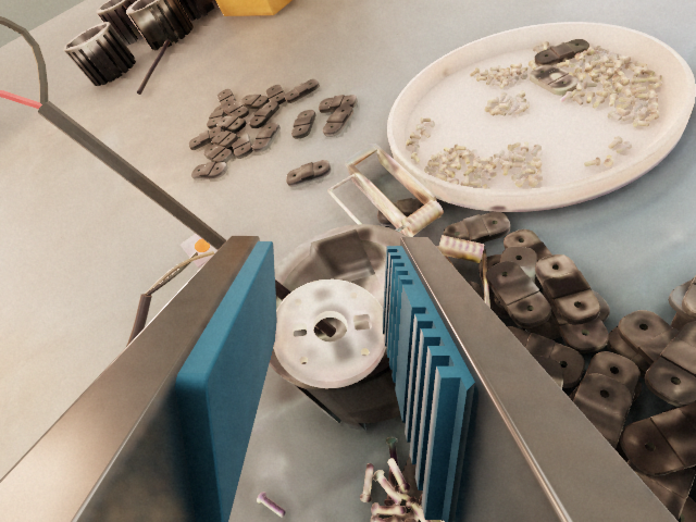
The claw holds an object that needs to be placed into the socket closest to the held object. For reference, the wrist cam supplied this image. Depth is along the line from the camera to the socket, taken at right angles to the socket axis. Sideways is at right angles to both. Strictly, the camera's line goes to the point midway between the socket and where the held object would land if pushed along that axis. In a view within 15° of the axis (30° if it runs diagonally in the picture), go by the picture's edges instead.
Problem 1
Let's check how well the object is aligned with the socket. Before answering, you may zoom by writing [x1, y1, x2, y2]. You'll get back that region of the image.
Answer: [120, 122, 520, 522]
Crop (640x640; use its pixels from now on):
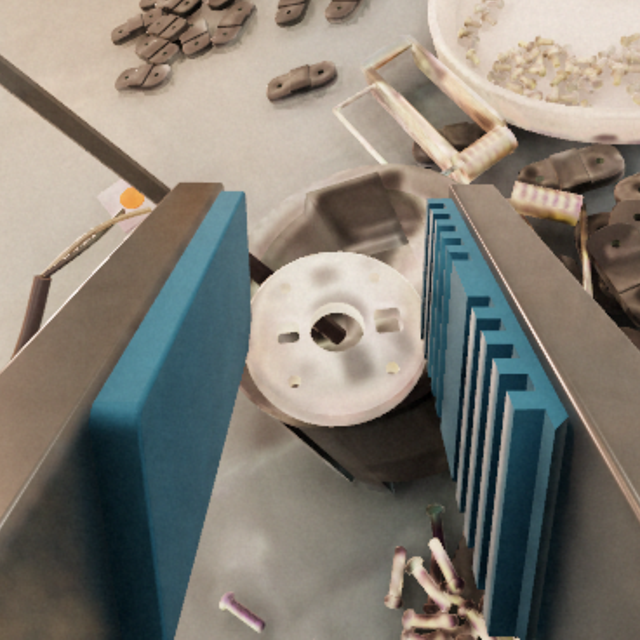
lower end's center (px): [336, 336]
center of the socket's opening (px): [351, 277]
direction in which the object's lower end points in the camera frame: [-0.03, 0.62, 0.79]
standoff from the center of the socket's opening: 9.4 mm
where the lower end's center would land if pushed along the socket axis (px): [358, 364]
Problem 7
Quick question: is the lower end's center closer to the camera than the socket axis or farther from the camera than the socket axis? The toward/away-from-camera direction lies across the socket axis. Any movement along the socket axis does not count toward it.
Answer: closer
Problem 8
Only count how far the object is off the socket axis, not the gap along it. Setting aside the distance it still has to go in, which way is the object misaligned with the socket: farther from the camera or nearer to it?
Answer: Nearer
